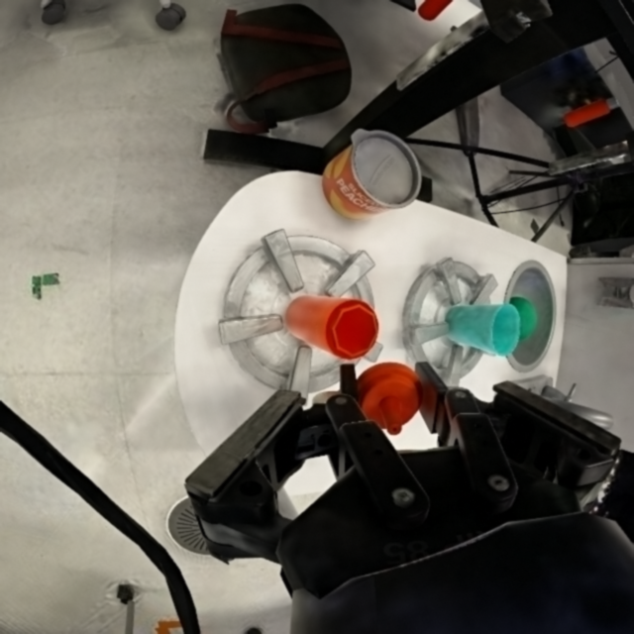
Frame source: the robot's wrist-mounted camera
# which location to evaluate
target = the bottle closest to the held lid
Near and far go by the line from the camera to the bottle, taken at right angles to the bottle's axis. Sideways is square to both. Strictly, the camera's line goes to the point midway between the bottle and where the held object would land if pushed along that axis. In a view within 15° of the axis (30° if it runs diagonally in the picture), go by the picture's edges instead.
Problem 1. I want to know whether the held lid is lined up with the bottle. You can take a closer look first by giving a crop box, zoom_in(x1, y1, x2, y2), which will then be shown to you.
zoom_in(230, 250, 470, 490)
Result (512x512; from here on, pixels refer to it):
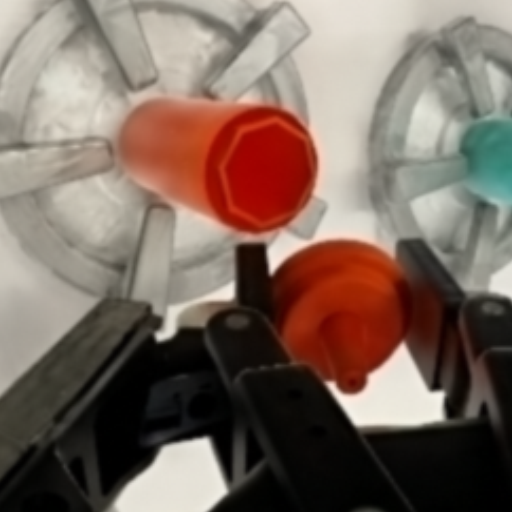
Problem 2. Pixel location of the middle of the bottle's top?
(270, 172)
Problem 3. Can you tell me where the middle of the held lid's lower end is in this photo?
(335, 306)
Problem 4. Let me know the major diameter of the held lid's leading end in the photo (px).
150
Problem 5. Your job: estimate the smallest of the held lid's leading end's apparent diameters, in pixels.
128
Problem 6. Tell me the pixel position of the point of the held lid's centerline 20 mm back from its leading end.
(349, 351)
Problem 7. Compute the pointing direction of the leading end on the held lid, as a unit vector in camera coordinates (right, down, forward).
[0.05, -0.26, 0.96]
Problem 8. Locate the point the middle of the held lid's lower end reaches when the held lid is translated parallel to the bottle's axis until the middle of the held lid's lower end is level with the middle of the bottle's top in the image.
(273, 274)
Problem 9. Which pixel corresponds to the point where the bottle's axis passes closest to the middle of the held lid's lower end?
(334, 188)
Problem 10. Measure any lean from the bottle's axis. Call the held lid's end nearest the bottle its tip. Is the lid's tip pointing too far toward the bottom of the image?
No
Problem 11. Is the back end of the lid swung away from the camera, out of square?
No
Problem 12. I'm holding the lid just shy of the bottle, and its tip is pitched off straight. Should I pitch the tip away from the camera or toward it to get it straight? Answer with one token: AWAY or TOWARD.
TOWARD
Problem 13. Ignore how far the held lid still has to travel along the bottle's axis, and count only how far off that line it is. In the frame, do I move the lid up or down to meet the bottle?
up
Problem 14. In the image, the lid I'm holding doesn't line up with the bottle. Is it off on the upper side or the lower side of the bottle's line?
lower
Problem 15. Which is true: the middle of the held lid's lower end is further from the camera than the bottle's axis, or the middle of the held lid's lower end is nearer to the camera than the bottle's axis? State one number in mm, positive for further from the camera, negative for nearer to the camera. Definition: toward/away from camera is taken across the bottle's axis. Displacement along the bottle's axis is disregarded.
12.5
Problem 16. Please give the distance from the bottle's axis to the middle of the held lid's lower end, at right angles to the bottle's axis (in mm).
28.2
